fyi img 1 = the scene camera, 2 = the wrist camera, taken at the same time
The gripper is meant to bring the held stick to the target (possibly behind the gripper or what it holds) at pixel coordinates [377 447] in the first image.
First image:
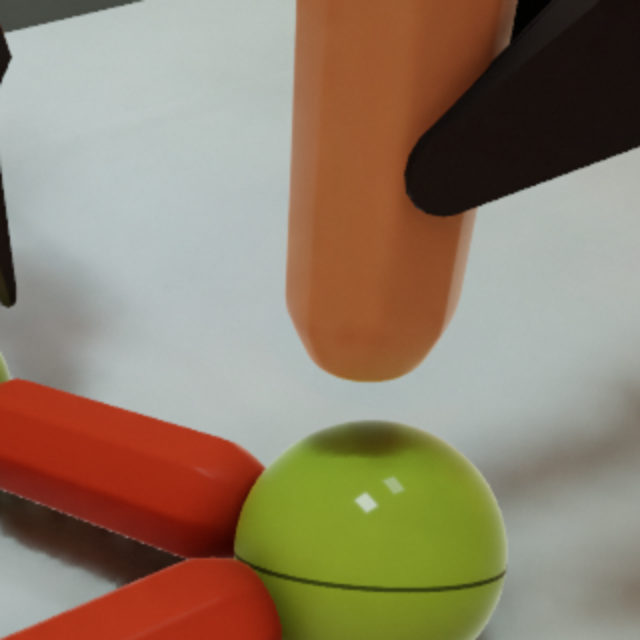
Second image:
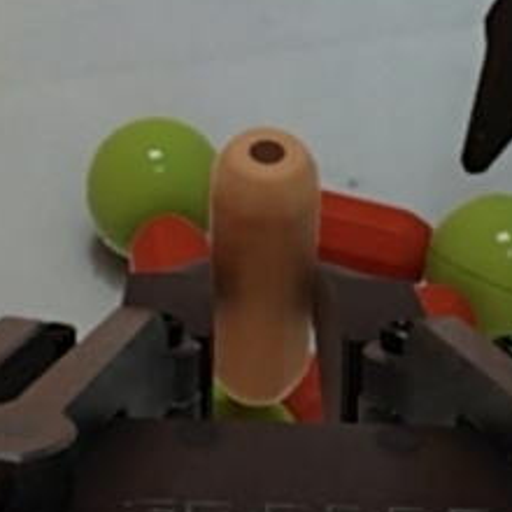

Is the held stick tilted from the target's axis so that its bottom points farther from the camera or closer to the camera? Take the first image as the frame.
closer

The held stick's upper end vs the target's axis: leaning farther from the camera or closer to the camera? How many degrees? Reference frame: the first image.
2° farther

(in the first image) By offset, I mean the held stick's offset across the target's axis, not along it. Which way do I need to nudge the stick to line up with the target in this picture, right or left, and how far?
Right, 2 mm

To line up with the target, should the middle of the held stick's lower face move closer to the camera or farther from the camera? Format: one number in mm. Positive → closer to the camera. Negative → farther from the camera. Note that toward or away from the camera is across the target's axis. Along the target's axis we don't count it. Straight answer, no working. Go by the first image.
6

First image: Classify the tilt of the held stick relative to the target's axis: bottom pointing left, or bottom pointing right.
left

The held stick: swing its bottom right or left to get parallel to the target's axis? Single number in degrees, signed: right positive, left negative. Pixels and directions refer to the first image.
2
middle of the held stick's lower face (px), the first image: x=364, y=355
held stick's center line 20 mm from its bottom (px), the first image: x=386, y=172
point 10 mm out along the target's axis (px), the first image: x=385, y=372
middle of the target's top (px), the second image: x=219, y=408
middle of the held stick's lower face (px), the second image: x=256, y=377
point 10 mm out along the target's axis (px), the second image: x=220, y=367
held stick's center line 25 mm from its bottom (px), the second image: x=261, y=271
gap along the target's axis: 8 mm
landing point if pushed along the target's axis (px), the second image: x=255, y=412
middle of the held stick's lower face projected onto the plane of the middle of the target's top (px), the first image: x=359, y=416

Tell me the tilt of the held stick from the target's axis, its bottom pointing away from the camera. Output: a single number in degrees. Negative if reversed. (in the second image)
2
